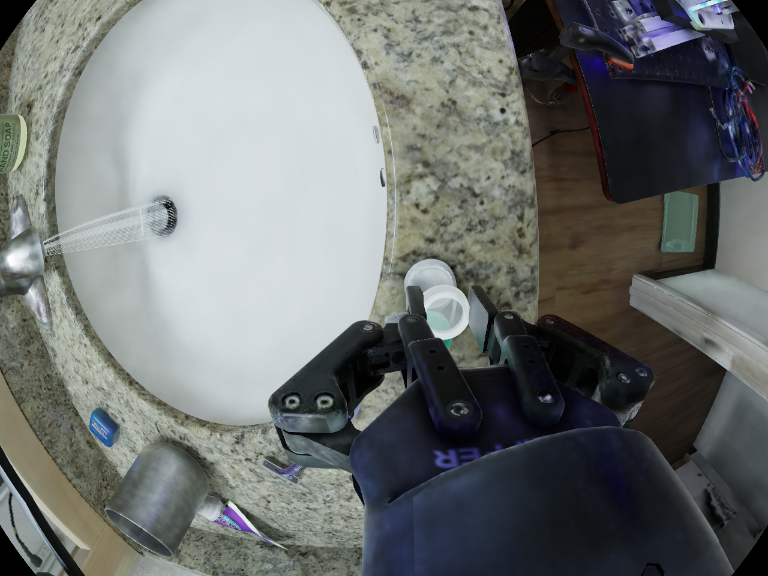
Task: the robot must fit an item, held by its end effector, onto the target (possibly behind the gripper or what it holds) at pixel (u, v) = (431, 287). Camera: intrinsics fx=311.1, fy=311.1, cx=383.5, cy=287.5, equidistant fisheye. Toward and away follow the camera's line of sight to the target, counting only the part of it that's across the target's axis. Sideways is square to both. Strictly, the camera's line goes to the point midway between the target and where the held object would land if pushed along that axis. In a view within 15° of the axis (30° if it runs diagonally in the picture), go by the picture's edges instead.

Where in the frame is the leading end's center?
[442, 310]
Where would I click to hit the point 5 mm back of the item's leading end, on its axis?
[443, 313]
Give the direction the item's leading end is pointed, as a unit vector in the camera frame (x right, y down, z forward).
[0.00, -0.32, 0.95]
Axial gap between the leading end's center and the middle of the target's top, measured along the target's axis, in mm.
6.5 mm
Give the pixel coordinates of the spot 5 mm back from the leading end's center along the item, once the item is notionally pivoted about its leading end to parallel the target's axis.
[443, 313]
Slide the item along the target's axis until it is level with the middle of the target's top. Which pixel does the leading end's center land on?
[440, 306]
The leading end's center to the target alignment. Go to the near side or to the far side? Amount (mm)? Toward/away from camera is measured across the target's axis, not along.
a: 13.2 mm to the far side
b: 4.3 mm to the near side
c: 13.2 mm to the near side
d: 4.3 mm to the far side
c
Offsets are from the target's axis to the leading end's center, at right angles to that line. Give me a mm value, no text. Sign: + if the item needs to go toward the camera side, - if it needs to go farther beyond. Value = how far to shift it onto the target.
13.2
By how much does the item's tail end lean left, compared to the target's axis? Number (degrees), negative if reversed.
0
